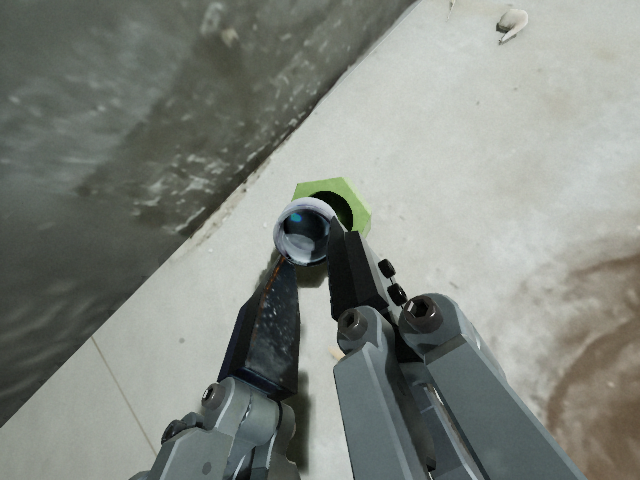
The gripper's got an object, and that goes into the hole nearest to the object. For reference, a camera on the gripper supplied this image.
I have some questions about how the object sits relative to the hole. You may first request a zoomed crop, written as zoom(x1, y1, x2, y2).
zoom(240, 140, 390, 290)
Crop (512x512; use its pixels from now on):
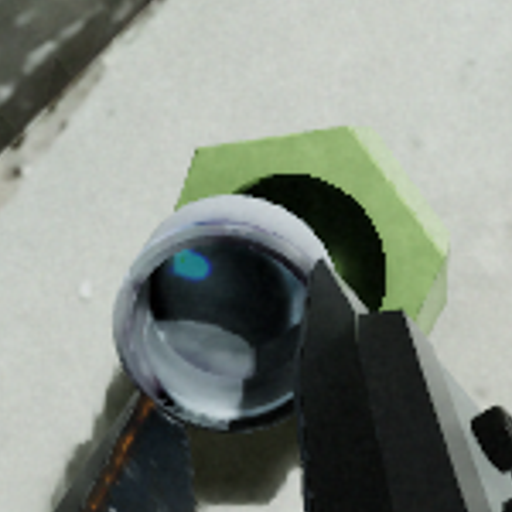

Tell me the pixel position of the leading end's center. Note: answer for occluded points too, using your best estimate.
(236, 293)

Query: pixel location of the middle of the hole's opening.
(288, 273)

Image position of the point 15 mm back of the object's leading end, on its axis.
(223, 336)

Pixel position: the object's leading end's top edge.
(232, 193)

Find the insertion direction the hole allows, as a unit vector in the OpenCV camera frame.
[0.23, -0.25, 0.94]

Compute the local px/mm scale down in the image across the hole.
6.3

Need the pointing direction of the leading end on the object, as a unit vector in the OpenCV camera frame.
[0.07, -0.43, 0.90]

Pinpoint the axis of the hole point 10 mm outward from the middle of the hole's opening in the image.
(274, 284)

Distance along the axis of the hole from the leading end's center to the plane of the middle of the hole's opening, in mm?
10.8 mm

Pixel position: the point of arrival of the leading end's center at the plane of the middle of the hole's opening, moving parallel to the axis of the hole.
(254, 279)

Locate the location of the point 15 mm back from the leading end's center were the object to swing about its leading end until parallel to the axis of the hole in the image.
(204, 315)

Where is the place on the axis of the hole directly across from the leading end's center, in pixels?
(273, 285)

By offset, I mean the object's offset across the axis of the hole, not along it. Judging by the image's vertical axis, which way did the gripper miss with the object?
Down

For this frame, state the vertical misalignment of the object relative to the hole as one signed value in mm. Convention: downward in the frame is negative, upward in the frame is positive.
-1.3 mm

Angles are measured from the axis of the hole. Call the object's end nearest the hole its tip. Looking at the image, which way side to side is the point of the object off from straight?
Left

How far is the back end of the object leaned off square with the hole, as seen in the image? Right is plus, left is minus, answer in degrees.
9°

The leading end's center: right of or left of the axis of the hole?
Left

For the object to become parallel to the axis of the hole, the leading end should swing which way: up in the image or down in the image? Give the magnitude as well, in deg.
Down, 11 degrees

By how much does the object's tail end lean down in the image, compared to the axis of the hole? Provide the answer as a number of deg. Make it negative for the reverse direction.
11
